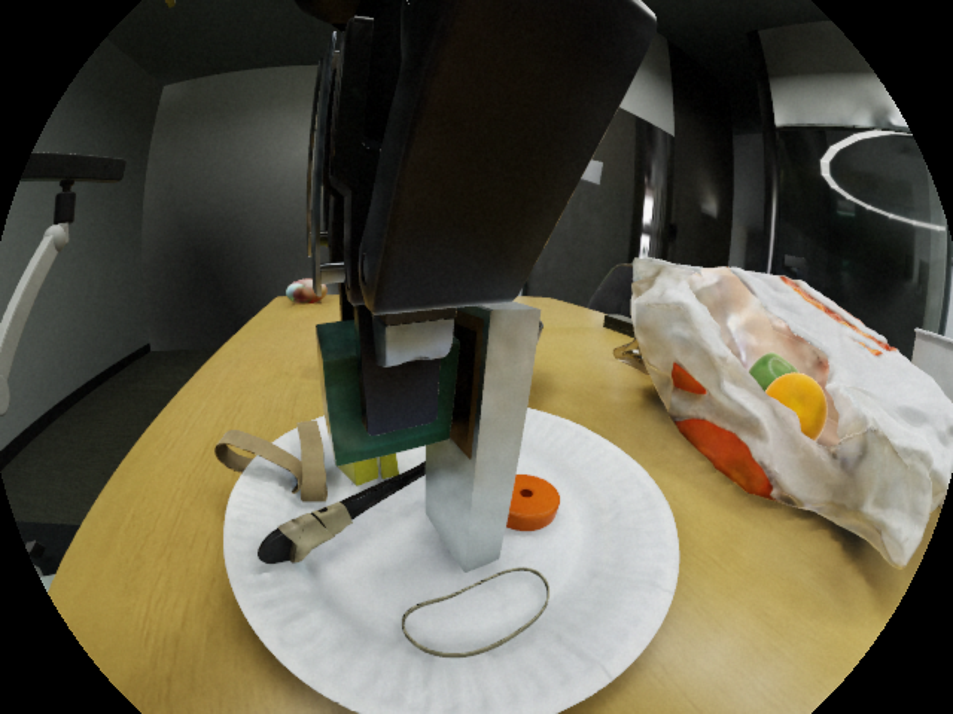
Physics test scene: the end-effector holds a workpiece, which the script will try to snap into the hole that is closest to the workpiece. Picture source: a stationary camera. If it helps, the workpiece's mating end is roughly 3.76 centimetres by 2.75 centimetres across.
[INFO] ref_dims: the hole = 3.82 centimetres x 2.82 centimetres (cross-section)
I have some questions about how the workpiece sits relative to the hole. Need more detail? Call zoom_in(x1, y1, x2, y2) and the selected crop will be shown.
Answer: zoom_in(280, 270, 540, 530)
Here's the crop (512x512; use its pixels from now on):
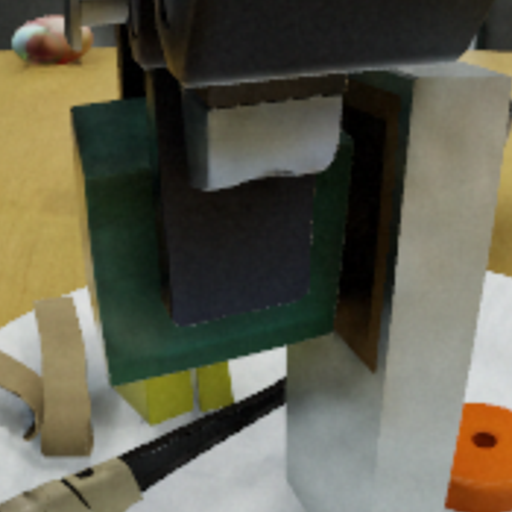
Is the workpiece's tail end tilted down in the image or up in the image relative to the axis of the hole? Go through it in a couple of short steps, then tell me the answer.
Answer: Leading end at [313, 204]
30 mm back along its center line: [145, 232]
If it were straight, that would be at [143, 223]
The difference has a component of 9.2 px down in the image
At about 6.29 px/mm, that's 9.2 / 6.29 = 1.5 mm
Its tail end leans asin(1.5 / 30) = 3° that way, so its leading end points up in the image
Final answer: down
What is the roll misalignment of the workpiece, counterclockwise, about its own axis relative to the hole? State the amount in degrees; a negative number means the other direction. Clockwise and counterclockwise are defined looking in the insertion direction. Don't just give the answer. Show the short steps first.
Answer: Across its leading end, its midline runs from [306, 288] to [322, 105]
Matched to the hole, that would run from [313, 297] to [314, 100]
So it's rolled about 10° clockwise
Final answer: -10
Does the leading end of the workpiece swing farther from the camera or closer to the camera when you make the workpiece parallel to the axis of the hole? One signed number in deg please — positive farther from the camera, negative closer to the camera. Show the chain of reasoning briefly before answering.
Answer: If it were straight, the workpiece would be seen about 67° from end-on
It's seen about 67° from end-on
Its tail end leans 67 - 67 = 0°
Final answer: 0
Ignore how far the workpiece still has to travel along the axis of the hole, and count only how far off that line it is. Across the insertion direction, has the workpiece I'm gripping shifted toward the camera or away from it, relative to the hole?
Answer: It has shifted away from the camera.
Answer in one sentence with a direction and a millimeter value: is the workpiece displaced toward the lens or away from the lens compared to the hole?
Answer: It is displaced 3.1 mm away from the lens.
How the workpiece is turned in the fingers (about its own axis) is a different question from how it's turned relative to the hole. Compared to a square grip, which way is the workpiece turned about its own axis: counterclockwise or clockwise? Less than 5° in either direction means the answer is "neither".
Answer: neither
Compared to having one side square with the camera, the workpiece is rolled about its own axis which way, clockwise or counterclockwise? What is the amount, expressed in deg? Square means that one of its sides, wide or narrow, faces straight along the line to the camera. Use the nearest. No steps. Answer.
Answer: clockwise, 34°
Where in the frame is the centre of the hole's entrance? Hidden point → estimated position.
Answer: [337, 209]
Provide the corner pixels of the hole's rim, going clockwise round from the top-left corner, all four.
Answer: [310, 85], [387, 122], [368, 344], [301, 273]
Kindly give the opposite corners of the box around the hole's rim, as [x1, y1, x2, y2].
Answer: [301, 85, 387, 344]
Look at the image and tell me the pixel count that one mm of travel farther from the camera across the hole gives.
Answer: 2.5
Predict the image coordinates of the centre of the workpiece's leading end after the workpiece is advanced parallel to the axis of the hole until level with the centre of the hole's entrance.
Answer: [329, 202]
